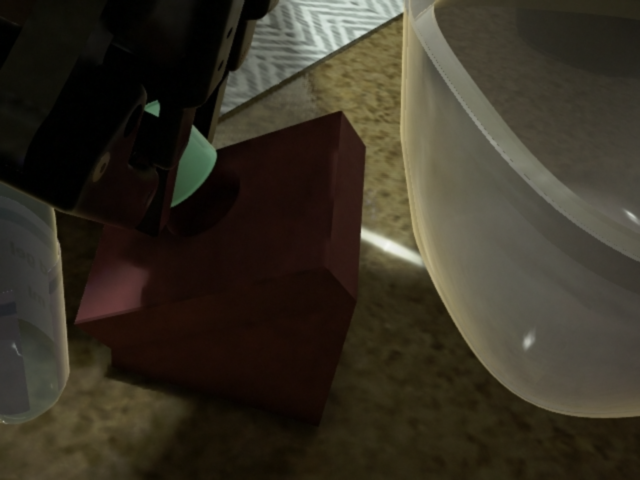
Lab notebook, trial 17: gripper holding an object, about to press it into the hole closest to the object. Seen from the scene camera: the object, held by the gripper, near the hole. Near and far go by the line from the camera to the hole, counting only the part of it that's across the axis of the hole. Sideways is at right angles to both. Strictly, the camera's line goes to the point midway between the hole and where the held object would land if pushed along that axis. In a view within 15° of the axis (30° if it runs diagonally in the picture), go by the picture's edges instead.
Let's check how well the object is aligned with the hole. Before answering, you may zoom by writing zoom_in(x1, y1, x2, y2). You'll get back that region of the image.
zoom_in(110, 110, 270, 270)
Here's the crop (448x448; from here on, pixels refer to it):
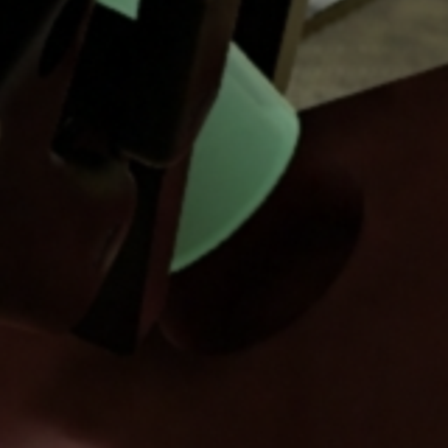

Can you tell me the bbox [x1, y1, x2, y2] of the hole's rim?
[154, 149, 364, 355]

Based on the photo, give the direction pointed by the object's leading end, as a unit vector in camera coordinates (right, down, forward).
[0.57, 0.63, 0.53]

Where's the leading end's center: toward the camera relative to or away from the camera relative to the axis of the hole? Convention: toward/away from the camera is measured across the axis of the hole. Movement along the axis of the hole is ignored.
Away

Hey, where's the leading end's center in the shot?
(210, 192)

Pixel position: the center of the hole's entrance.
(257, 249)

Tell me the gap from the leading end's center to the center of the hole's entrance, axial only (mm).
7 mm

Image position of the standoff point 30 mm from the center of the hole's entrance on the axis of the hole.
(75, 66)

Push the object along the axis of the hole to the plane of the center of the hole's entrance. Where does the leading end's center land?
(249, 231)

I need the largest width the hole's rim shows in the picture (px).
252 px

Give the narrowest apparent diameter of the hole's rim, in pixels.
150 px

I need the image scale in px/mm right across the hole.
9.6

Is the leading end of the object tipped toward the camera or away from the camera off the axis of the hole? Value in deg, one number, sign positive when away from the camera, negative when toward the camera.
-12.5
